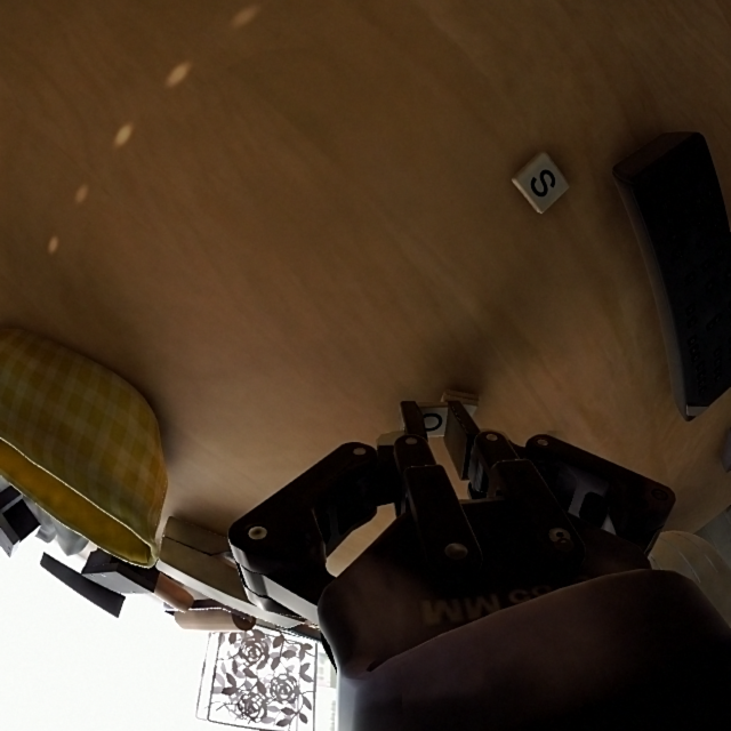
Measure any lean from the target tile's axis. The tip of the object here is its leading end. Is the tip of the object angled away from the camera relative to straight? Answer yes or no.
yes
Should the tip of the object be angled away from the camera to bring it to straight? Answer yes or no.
no
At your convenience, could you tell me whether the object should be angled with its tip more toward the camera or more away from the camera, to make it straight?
Toward
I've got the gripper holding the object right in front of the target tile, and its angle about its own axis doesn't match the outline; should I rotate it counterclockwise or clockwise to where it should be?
Rotate it 14° clockwise.
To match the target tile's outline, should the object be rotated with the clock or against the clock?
with
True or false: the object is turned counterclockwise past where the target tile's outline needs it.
True
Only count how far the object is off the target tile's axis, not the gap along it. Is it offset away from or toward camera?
Toward
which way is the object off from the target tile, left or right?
left
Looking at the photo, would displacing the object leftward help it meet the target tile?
No
